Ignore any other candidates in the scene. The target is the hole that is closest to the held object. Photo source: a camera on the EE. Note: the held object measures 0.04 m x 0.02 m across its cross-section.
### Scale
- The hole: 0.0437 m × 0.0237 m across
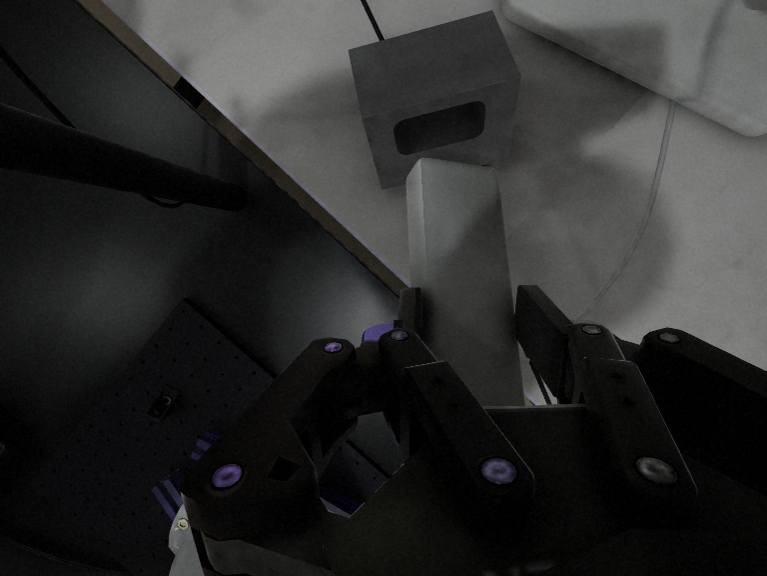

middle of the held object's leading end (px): x=451, y=170
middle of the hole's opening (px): x=439, y=129
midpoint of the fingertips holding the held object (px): x=467, y=306
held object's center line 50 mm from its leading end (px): x=459, y=274
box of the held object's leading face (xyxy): [406, 153, 497, 184]
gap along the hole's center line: 25.1 mm
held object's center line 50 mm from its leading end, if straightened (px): x=480, y=266
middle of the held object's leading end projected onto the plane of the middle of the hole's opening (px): x=439, y=129
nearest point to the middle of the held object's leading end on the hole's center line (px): x=452, y=170
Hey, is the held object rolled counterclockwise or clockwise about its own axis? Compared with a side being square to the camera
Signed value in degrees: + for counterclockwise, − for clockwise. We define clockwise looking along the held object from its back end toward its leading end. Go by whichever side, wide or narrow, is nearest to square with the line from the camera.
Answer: -28
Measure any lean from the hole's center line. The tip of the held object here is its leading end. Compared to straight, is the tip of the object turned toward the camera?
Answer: Yes
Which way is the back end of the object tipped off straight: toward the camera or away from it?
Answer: The back end is tipped away from the camera.
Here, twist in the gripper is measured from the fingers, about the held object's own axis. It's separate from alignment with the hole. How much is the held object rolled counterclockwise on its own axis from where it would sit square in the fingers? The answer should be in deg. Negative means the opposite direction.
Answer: -18
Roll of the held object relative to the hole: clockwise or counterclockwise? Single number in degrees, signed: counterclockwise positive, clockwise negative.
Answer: -25
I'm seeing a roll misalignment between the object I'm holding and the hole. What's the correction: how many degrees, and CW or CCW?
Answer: 25° CCW
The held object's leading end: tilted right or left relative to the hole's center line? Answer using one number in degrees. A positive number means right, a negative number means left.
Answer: 10
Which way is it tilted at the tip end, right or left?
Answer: right
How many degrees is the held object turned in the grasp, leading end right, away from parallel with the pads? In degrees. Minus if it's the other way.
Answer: 0
